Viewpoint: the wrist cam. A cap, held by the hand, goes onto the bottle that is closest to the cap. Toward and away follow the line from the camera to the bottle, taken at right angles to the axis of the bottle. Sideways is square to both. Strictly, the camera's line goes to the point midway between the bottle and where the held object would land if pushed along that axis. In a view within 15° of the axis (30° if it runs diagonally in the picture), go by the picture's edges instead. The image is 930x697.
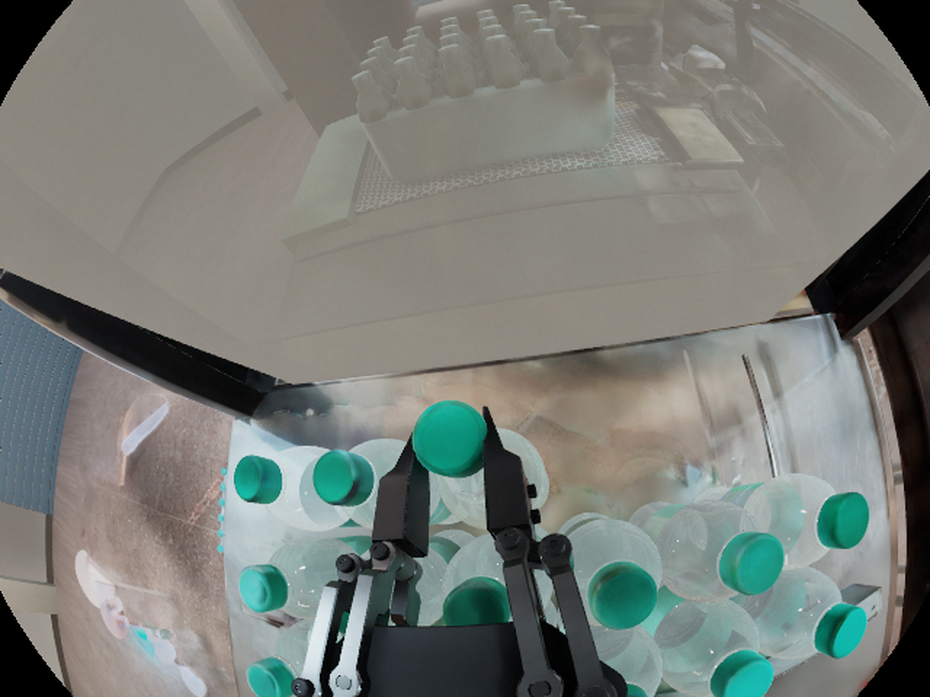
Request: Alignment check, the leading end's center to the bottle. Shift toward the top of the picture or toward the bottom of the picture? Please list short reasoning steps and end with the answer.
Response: Leading end at (458, 442), bottle at (468, 470)
Gap along the axis ≈ 15.5 mm
Pushed straight on, it lands at (467, 448)
Its miss has a component of 19.6 px toward the top of the picture
Scale that way ≈ 2.11 px/mm
Offset = 19.6 / 2.11 = 9.3 mm
So: down

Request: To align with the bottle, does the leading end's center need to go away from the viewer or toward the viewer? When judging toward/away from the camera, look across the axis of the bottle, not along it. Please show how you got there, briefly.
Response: Leading end at (458, 442), bottle at (468, 470)
Gap along the axis ≈ 15.5 mm
Pushed straight on, it lands at (467, 448)
Its miss has a component of 10.8 px away from the viewer
Scale that way ≈ 2.06 px/mm
Offset = 10.8 / 2.06 = 5.2 mm
So: toward
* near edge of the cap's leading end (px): (490, 458)
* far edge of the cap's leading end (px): (429, 428)
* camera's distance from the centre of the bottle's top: 17.1 cm
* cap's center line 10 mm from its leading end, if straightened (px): (452, 439)
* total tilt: 1°
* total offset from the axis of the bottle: 10.6 mm
